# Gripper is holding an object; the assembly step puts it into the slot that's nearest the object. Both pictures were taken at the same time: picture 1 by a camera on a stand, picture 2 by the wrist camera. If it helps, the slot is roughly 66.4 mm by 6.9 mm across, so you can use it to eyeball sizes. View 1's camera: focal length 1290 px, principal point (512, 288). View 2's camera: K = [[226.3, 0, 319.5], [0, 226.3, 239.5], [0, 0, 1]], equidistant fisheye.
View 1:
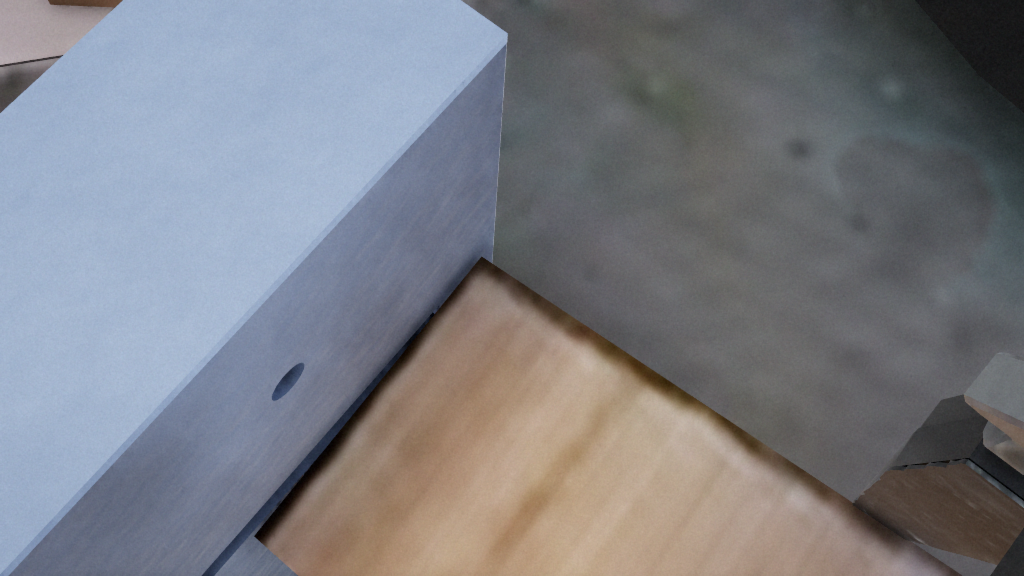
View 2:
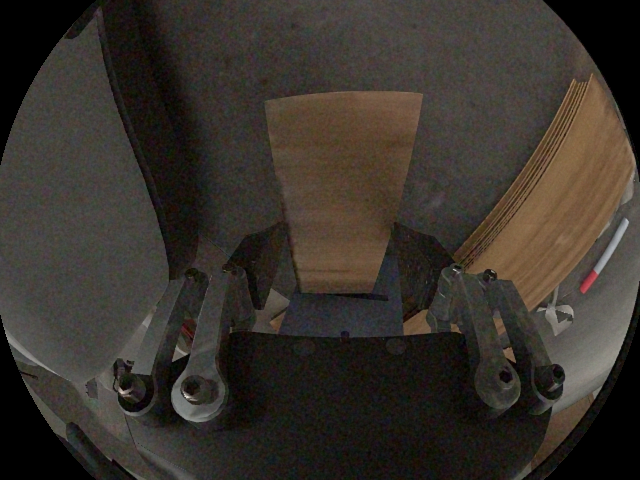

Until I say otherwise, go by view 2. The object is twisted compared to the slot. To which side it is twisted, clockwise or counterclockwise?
Counterclockwise
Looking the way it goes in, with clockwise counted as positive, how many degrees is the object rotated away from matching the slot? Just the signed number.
-9
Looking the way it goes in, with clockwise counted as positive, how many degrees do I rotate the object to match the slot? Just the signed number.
+9
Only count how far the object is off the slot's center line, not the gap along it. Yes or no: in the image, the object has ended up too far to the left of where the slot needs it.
Yes
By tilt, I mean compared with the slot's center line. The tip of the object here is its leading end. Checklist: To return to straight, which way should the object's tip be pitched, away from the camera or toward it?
The tip should be pitched 14° toward the camera.
